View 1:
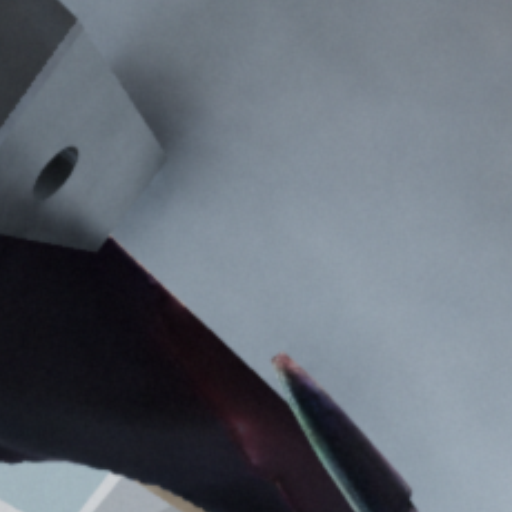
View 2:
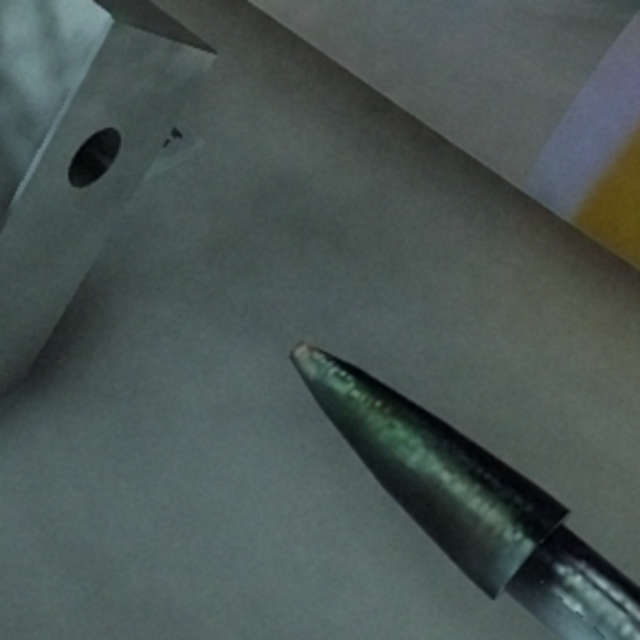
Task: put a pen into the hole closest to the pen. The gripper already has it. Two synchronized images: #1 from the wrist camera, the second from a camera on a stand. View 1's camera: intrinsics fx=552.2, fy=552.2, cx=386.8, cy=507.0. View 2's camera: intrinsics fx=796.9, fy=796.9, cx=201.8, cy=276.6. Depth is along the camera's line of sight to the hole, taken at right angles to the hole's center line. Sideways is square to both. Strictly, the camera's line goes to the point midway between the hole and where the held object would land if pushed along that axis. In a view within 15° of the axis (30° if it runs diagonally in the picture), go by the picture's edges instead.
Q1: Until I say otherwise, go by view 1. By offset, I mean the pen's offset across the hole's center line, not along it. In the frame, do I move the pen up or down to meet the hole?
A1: down
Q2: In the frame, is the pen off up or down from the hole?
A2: up
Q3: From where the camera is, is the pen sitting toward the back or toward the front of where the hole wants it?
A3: back
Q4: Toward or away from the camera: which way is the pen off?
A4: Away from the camera
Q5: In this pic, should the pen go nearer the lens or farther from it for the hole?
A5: Nearer
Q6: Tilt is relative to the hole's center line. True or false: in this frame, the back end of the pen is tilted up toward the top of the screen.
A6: False
